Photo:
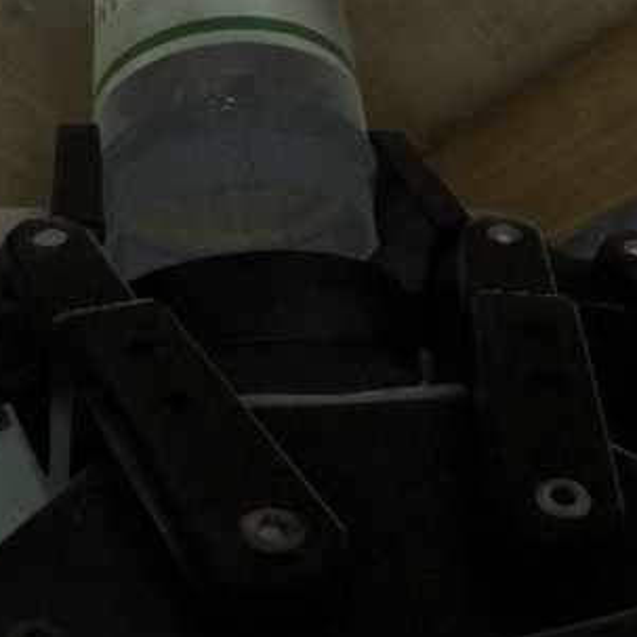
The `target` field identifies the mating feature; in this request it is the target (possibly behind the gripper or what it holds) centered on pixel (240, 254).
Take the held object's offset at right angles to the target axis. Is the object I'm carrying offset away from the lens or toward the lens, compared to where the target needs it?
It's offset away from the lens.
